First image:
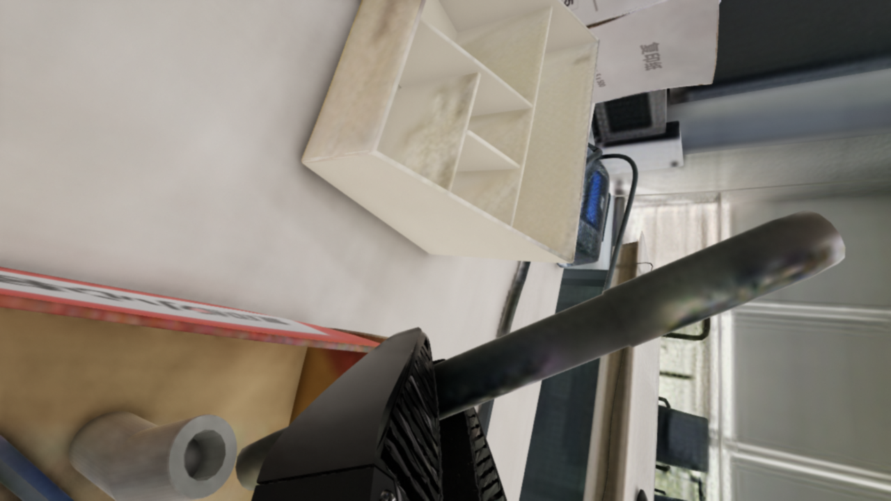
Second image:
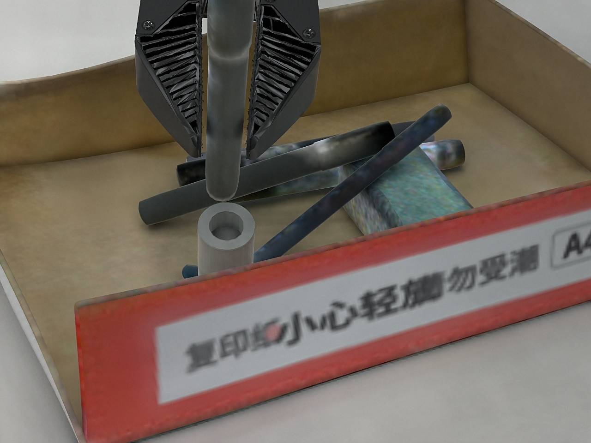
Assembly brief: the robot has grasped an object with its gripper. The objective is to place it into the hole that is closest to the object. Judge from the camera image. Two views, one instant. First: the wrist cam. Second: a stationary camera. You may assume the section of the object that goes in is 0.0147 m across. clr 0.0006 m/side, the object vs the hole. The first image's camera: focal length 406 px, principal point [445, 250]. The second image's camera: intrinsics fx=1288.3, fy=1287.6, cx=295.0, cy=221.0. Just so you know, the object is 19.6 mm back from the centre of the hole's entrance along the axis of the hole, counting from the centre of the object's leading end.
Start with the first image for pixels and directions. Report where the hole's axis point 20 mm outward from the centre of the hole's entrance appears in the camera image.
[250, 444]
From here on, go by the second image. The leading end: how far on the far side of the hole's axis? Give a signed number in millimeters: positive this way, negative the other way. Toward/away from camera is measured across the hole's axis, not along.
6.3
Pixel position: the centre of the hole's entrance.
[226, 225]
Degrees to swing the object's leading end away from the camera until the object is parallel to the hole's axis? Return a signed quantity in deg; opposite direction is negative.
-9
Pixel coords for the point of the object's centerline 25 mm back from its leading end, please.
[222, 163]
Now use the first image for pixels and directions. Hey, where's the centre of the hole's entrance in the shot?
[205, 454]
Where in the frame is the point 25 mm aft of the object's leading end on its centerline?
[313, 442]
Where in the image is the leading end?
[248, 468]
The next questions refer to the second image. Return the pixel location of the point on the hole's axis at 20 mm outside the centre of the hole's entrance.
[227, 200]
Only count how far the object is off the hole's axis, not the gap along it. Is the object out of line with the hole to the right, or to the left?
left
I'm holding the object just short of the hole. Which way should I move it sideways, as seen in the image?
Right.
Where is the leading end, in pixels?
[221, 189]
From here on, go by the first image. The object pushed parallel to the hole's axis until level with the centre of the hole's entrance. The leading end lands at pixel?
[203, 477]
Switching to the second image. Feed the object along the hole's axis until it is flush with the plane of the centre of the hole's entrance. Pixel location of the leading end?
[221, 213]
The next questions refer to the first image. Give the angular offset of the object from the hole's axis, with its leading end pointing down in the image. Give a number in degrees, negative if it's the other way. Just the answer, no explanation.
9
